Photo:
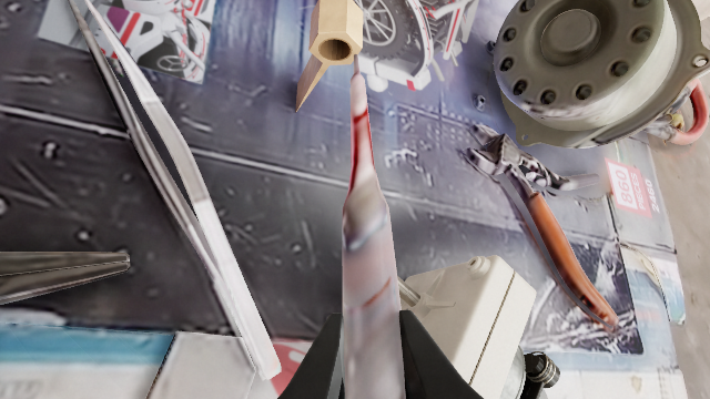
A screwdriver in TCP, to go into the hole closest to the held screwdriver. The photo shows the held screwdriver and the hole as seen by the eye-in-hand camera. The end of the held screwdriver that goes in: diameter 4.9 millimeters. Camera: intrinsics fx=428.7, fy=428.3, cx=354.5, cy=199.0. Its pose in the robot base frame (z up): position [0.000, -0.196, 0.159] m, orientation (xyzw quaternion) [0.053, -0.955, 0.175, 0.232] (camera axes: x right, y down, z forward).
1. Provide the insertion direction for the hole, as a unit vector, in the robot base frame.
[0.00, -1.00, 0.00]
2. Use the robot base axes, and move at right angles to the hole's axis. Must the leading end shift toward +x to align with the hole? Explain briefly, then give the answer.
Move to the right ≈ -7.1 mm, along [-0.91, 0.00, 0.42]
Move away from the viewer ≈ 0.4 mm, along [-0.42, 0.00, -0.91]
x: -7.1 × -0.91 + 0.4 × -0.42 = 6.3 mm
Answer: yes
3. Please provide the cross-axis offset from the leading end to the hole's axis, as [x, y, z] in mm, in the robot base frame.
[6.3, 0.0, -3.3]
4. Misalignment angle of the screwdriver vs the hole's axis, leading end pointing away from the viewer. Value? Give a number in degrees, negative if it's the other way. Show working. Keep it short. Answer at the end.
Leading end at x=355, y=55
50 mm back along its center line: x=364, y=183
If it were straight, that would be at x=352, y=189
The difference has a component of 5.3 px toward the viewer
At about 1.31 px/mm, that's 5.3 / 1.31 = 4.0 mm
Its rear end leans asin(4.0 / 50) = 5° that way, so its leading end points away from the viewer
Answer: 5
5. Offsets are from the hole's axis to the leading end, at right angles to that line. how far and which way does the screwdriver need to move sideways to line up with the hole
7.1 mm left
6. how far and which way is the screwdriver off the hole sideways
7.1 mm right
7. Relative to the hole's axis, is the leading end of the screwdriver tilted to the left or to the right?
left
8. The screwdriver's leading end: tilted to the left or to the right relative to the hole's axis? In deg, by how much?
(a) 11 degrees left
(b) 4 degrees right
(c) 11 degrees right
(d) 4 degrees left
d
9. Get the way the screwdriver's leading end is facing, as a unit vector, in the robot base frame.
[0.03, -0.99, -0.10]
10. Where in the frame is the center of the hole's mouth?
x=335, y=49
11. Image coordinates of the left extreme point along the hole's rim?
x=320, y=49
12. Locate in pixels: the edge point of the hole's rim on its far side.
x=335, y=59
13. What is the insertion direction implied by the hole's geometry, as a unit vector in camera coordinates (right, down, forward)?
[0.02, -0.93, 0.36]
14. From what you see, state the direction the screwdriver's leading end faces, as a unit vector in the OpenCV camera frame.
[-0.05, -0.90, 0.43]
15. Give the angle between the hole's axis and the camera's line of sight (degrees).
50 degrees
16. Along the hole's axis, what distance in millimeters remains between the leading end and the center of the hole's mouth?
2.2 mm
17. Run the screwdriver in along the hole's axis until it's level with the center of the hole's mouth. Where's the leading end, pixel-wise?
x=355, y=50
